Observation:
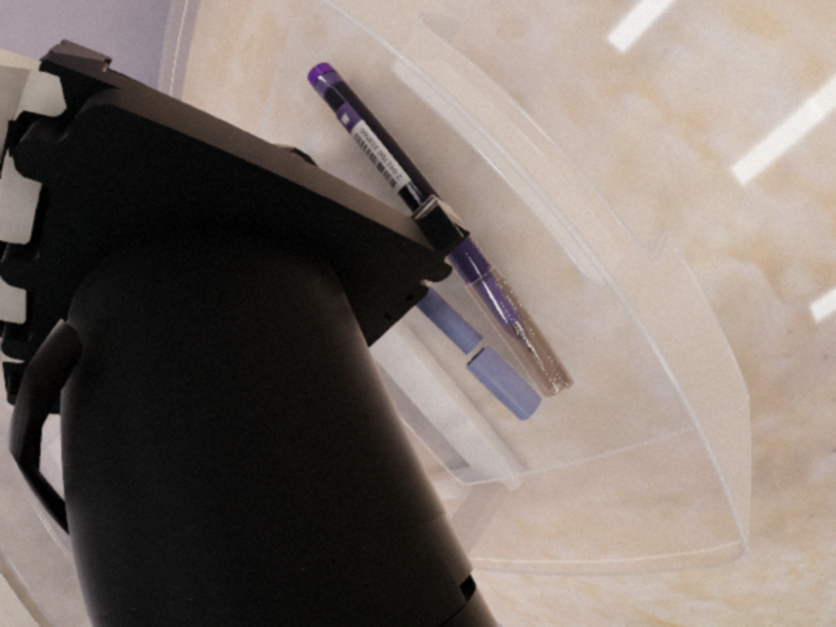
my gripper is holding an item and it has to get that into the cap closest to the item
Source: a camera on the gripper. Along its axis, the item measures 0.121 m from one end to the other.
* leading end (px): (474, 346)
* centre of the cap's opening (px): (475, 356)
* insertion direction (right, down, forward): [0.71, 0.70, -0.11]
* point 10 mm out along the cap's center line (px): (456, 337)
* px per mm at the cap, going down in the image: 2.7
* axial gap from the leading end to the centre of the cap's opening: 2.9 mm
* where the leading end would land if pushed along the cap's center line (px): (480, 351)
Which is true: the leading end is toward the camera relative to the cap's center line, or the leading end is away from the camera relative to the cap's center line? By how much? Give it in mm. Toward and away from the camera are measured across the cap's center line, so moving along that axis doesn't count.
Hard to tell from this view: probably between 20.0 mm toward and 8.0 mm away. A closer look or another angle would help.
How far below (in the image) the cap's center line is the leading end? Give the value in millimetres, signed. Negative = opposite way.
-2.4
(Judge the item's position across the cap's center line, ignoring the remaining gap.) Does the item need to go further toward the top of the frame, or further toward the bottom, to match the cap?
Further toward the bottom
